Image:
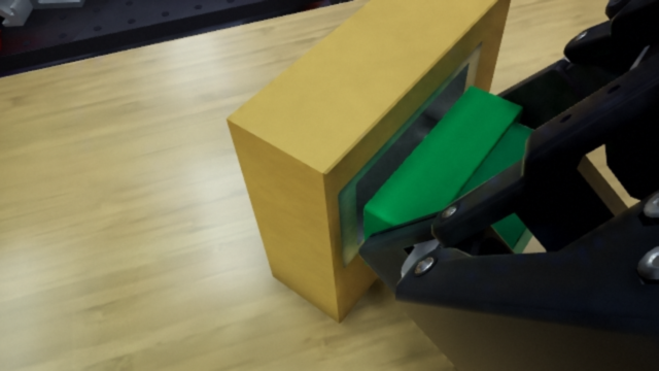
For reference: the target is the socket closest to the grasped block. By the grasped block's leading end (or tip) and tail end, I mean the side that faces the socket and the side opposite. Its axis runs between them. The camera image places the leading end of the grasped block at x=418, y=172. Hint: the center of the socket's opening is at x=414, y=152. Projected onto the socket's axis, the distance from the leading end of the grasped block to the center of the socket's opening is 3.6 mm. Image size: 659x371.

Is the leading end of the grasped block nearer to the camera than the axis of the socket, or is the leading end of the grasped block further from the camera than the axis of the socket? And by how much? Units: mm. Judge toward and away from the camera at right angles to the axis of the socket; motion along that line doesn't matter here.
further, 2.9 mm

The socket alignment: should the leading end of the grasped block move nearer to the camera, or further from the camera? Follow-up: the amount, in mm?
nearer, 2.9 mm

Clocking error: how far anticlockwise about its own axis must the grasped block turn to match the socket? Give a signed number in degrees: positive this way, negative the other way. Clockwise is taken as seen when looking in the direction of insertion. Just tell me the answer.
0.3

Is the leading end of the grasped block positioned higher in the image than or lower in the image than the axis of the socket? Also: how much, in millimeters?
lower, 5.3 mm

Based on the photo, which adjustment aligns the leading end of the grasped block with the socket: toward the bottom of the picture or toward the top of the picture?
up

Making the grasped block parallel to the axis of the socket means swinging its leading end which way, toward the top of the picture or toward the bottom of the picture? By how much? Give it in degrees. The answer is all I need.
up, 0.6°
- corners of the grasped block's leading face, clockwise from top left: x=471, y=84, x=459, y=147, x=364, y=264, x=363, y=207
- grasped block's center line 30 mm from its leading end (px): x=502, y=215
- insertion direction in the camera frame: [-0.79, -0.45, 0.42]
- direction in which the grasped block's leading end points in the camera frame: [-0.79, -0.44, 0.42]
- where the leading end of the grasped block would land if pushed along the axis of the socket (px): x=409, y=168
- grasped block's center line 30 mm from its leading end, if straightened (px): x=502, y=215
